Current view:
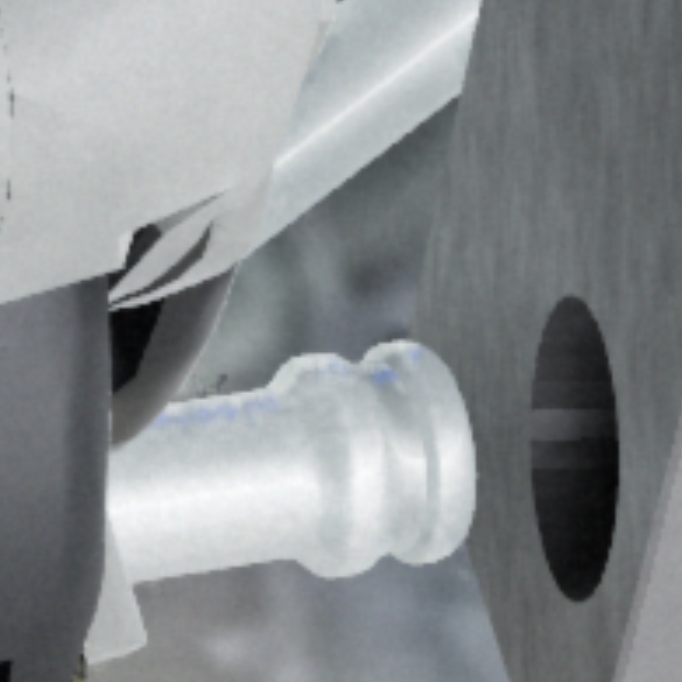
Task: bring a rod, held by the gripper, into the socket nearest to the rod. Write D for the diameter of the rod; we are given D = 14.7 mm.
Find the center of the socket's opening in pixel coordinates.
[573, 449]
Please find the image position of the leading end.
[435, 448]
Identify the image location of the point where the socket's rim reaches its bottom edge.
[577, 603]
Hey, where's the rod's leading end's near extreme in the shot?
[477, 445]
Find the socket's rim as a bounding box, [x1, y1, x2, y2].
[530, 296, 619, 602]
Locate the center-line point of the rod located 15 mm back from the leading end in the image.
[225, 481]
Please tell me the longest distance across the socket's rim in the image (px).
306 px
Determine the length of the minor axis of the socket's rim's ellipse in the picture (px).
89 px
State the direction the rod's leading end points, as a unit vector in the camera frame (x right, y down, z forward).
[0.92, -0.16, 0.36]
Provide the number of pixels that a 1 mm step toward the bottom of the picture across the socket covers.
15.4
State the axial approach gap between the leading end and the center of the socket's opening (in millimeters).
6.4 mm
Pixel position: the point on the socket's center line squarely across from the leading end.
[480, 451]
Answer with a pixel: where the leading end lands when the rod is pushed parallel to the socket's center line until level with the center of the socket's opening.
[527, 446]
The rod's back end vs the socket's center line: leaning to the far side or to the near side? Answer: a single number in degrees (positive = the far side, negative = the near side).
-6
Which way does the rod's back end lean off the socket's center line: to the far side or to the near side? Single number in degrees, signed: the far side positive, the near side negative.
-6
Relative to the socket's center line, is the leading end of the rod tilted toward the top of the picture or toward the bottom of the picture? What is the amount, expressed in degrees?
up, 7 deg
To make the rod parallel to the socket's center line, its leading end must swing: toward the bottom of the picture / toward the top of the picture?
down
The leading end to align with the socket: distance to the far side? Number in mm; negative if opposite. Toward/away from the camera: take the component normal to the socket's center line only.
-10.6
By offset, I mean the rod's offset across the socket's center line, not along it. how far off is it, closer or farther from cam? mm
farther, 10.6 mm
